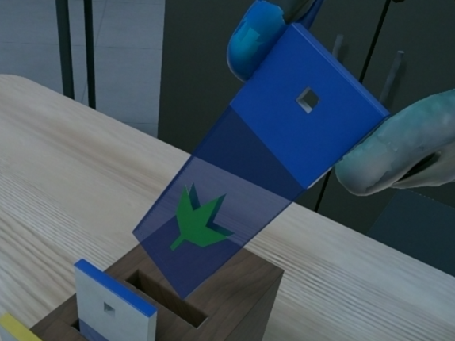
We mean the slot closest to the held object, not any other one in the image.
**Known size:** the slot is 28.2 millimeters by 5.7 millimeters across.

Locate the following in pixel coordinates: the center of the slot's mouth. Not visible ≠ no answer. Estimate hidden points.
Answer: (166, 297)
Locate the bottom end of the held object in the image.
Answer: (159, 263)
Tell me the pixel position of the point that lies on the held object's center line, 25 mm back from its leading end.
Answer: (202, 217)
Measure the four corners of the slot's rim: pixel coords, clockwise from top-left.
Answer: (125, 280), (138, 269), (209, 315), (197, 328)
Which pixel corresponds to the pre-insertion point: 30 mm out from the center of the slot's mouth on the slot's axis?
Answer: (173, 226)
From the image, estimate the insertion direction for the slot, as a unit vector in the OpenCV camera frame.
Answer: [-0.05, 0.77, 0.64]
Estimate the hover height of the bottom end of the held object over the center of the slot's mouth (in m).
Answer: 0.0134
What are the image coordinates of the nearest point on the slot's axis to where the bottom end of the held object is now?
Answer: (169, 268)
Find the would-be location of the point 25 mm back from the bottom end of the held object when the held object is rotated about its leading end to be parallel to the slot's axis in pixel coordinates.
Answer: (164, 198)
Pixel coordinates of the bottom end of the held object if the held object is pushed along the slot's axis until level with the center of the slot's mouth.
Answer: (157, 293)
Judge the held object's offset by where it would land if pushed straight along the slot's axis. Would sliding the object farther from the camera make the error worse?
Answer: Yes
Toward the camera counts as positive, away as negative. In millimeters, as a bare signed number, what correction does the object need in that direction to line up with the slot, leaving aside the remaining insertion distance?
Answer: 1.4
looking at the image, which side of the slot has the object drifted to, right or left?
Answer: left
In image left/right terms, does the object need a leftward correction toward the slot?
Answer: No
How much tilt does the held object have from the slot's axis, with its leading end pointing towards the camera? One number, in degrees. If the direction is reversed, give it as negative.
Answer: -8.2
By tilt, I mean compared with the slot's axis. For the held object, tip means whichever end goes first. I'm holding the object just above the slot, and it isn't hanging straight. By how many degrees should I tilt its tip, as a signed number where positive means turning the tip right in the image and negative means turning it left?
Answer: 24.9°
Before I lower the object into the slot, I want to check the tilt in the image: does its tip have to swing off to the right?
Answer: Yes
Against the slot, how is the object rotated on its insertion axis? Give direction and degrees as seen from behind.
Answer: Clockwise 6.2°
